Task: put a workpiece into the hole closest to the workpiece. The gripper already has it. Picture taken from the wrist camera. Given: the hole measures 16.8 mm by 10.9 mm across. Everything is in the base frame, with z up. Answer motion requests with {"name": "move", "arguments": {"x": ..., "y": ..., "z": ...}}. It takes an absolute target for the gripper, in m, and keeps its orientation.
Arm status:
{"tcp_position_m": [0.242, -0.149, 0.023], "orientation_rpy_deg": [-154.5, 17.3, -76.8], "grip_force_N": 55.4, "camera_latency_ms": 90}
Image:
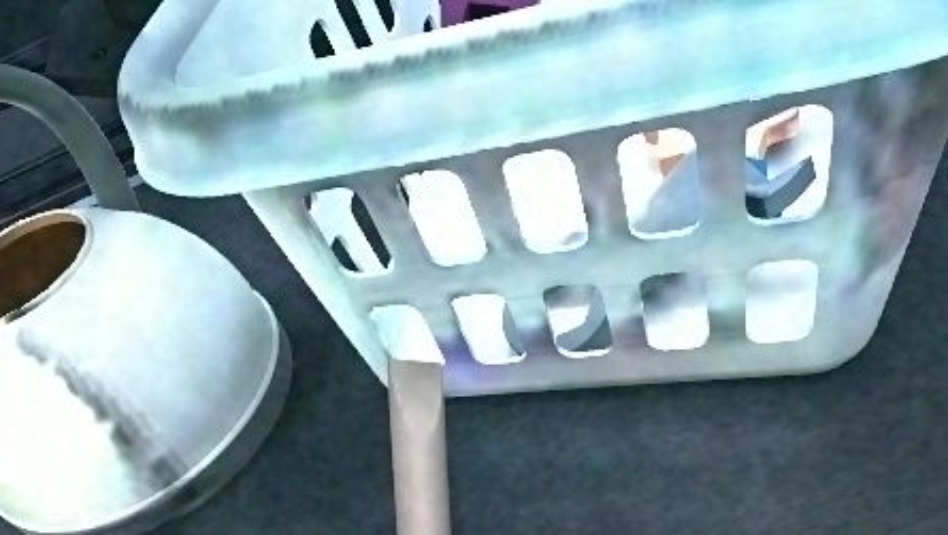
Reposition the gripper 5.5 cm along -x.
{"name": "move", "arguments": {"x": 0.187, "y": -0.149, "z": 0.023}}
